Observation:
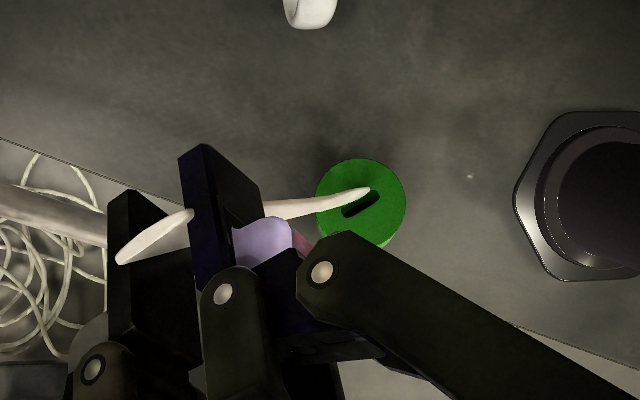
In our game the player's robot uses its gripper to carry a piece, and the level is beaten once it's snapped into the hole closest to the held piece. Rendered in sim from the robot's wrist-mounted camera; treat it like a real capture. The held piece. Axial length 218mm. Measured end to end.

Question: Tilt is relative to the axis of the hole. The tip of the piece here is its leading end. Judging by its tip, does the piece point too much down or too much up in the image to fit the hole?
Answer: up

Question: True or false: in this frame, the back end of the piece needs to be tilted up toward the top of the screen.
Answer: True

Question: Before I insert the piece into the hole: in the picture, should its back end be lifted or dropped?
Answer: Lifted

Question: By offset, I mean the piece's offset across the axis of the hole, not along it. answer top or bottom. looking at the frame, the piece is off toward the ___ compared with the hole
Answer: top

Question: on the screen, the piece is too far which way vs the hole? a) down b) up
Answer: b

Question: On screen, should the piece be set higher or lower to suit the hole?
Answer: lower

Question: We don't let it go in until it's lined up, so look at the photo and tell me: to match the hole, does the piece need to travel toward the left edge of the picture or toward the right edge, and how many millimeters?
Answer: Toward the left edge, 1.8 mm

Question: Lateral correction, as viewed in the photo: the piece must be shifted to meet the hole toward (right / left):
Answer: Left

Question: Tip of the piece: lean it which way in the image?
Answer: Left
